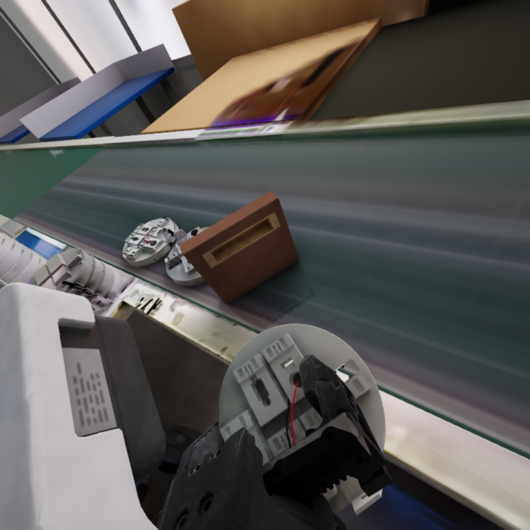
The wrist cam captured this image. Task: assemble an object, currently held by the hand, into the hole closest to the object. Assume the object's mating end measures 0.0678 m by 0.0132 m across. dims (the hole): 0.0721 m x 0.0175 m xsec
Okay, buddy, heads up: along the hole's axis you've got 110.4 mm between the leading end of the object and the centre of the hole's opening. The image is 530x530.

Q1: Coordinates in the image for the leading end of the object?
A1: (256, 338)

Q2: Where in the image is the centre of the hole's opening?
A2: (242, 240)

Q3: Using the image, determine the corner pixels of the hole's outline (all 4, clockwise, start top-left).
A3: (209, 252), (268, 217), (273, 228), (217, 262)

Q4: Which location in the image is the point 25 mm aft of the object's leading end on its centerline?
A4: (273, 368)

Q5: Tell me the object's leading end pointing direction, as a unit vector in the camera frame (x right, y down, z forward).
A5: [-0.50, -0.71, 0.49]

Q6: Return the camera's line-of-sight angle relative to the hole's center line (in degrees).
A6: 40

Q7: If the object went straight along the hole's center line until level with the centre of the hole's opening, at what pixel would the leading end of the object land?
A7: (214, 253)

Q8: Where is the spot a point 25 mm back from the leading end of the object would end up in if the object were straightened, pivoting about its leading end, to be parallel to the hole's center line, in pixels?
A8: (270, 367)

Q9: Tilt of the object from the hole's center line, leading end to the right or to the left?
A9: left

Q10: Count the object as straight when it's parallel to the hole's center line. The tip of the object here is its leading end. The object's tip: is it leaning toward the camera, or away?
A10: toward

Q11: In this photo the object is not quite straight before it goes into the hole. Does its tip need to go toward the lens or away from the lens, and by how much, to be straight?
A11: Away from the lens, 13°

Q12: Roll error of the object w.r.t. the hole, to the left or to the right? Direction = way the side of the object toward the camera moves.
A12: left
